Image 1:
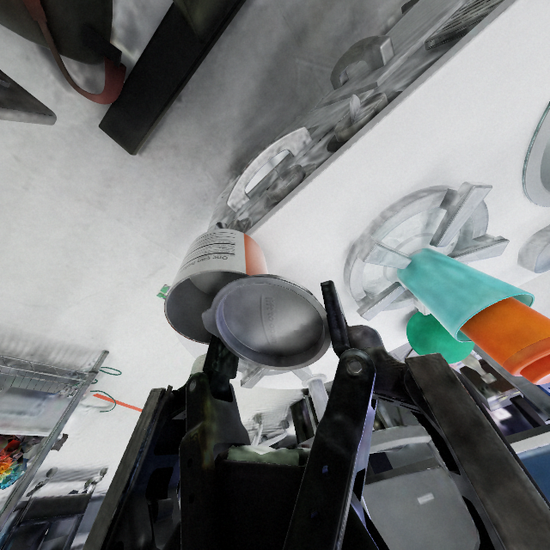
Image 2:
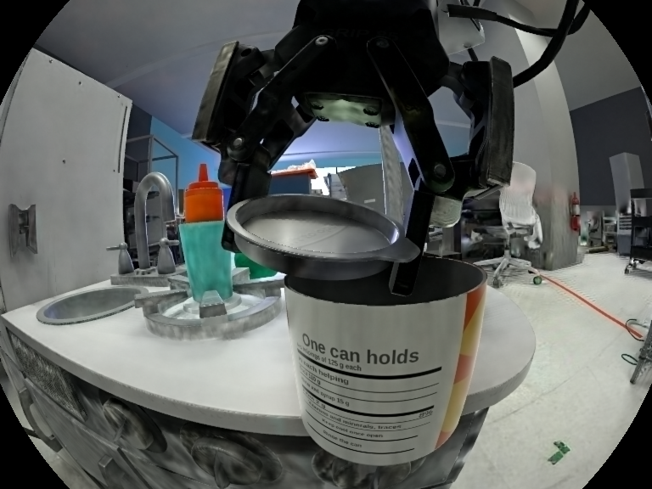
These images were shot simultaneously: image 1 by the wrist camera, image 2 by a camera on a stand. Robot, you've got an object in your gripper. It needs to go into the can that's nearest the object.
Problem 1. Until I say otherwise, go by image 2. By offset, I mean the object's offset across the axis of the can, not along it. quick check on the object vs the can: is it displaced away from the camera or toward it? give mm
away from the camera, 15.0 mm

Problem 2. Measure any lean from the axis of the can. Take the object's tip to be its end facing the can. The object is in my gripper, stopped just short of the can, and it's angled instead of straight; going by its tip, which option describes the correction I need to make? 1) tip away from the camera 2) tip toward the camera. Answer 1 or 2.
2

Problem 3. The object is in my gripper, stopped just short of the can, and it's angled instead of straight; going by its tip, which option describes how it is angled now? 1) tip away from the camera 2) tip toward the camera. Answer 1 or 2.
1

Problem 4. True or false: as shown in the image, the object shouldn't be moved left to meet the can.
True

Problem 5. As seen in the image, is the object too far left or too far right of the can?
Too far left

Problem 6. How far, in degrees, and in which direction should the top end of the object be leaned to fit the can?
12° to the left

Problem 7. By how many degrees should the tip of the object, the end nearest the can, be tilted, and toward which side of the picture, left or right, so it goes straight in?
12° to the right

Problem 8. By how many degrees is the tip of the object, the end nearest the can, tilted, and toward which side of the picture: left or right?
12° to the left
